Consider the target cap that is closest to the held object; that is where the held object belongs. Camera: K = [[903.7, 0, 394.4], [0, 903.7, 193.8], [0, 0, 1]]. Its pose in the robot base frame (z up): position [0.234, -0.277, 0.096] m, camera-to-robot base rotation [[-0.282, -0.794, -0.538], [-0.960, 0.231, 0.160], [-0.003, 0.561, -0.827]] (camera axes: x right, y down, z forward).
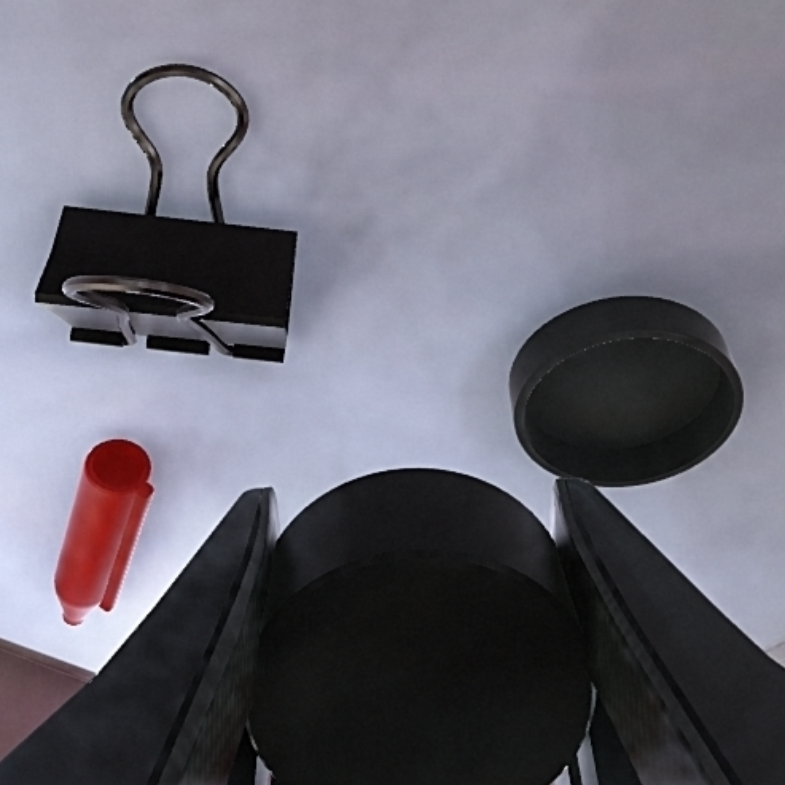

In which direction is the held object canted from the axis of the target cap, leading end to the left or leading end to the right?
left
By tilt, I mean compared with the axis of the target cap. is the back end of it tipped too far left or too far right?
right
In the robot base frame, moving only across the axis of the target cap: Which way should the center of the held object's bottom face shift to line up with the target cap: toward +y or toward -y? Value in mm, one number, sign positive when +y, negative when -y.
-26.3
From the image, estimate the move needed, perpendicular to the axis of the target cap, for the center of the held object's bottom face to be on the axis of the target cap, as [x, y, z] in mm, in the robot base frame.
[-17.0, -26.3, 0.0]
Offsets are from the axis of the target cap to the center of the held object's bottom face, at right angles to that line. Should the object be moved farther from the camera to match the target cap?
Yes
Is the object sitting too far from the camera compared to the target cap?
No
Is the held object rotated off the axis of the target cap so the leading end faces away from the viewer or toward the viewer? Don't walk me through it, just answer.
away
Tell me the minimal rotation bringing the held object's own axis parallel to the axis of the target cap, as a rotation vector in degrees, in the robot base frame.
[-7, -17, 0]
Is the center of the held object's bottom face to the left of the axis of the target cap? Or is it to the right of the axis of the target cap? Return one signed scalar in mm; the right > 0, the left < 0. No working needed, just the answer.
-27.9
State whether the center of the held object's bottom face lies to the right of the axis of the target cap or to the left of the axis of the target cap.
left
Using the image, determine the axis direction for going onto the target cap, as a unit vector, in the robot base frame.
[0.00, 0.00, -1.00]
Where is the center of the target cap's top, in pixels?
[628, 416]
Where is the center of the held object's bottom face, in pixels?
[413, 600]
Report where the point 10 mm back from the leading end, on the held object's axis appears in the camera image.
[418, 677]
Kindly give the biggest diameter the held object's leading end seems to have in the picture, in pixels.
308
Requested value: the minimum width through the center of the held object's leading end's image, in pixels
256
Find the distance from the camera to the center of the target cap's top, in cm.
13.2 cm
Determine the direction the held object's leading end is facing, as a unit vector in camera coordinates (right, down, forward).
[-0.02, -0.28, 0.96]
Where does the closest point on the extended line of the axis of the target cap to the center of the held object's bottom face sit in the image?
[692, 648]
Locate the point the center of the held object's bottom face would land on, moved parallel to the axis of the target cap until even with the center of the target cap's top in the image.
[410, 368]
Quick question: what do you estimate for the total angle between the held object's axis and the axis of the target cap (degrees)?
18
